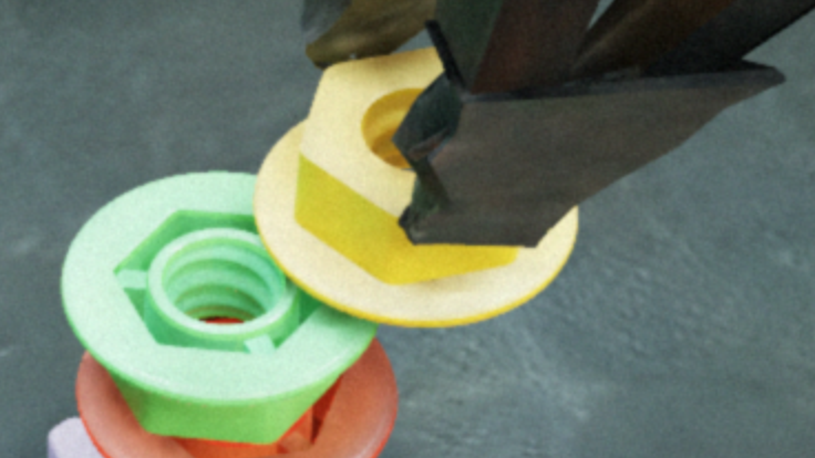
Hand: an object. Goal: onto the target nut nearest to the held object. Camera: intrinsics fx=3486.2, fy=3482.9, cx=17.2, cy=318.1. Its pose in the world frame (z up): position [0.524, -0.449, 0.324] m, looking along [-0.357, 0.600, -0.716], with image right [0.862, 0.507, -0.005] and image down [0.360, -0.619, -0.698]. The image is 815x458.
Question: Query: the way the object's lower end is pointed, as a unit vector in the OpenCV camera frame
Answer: [0.01, 0.69, 0.72]
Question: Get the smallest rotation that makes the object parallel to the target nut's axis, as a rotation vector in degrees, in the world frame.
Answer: [-1, 0, 0]
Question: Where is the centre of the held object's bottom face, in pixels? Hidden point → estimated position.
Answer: [414, 215]
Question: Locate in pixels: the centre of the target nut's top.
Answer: [223, 278]
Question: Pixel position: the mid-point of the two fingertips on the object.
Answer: [381, 154]
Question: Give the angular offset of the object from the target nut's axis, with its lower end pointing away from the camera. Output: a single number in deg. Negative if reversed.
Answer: 1
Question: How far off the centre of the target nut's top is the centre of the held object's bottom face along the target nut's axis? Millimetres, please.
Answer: 3.9 mm
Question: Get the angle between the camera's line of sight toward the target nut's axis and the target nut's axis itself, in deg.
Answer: 45°
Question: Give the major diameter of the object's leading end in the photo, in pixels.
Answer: 323 px
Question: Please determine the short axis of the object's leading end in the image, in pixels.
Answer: 225 px
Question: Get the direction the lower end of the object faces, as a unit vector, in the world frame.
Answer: [-0.01, 0.01, -1.00]
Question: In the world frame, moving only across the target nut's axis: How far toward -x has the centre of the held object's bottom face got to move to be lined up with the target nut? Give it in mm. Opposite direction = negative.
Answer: 14.9
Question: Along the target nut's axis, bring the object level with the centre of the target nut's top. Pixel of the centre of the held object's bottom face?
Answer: [411, 241]
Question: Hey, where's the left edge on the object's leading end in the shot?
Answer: [253, 202]
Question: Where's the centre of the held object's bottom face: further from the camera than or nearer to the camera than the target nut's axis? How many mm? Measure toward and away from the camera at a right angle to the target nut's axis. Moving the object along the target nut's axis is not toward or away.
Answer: further, 7.8 mm
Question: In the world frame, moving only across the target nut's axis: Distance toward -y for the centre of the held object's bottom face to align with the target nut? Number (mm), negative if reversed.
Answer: 15.1
